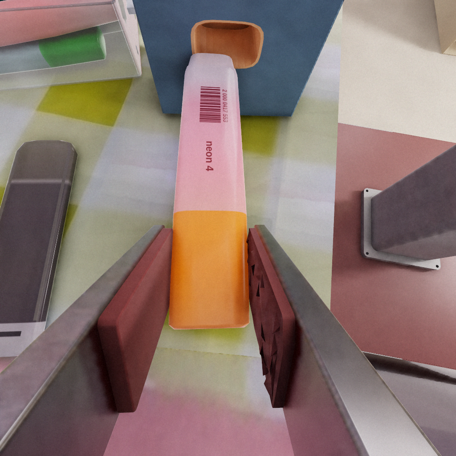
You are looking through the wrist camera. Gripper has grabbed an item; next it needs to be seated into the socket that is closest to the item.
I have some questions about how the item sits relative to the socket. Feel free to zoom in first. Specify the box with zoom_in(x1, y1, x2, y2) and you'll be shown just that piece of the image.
zoom_in(90, 0, 340, 250)
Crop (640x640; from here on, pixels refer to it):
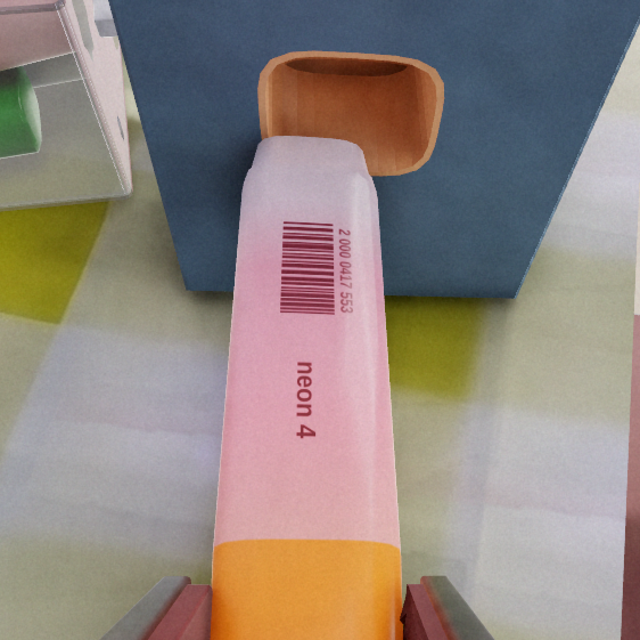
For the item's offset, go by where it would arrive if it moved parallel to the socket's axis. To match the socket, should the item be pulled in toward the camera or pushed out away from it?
Pulled in
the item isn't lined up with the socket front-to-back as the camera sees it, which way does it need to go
forward, toward the camera
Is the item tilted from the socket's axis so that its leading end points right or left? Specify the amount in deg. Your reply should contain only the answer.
1° right
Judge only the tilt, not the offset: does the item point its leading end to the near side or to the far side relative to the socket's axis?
Far side
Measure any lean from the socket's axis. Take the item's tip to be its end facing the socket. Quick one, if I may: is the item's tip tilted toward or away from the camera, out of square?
Away
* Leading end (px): (310, 164)
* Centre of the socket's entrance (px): (350, 119)
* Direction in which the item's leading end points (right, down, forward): [-0.02, -0.93, 0.37]
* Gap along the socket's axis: 1.5 mm
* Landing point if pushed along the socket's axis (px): (310, 159)
